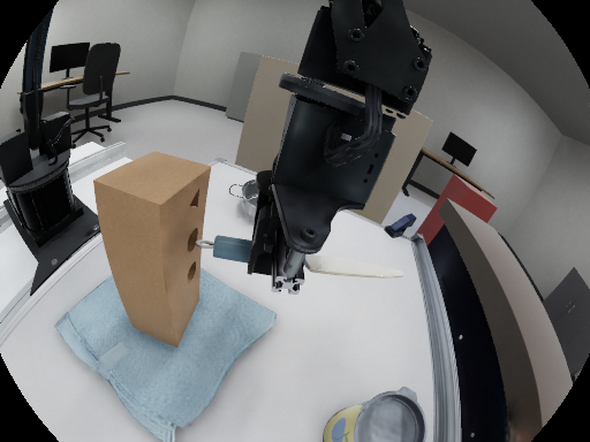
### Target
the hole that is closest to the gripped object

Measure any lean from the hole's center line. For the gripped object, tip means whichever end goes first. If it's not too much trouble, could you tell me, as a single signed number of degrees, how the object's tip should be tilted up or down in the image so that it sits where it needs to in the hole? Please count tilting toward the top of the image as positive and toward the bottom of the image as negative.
+8°
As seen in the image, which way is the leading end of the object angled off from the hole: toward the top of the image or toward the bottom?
bottom
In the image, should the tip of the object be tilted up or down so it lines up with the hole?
up
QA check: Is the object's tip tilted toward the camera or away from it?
The tip is tilted 5° toward the camera.
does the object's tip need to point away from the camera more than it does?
yes
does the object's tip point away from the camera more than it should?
no
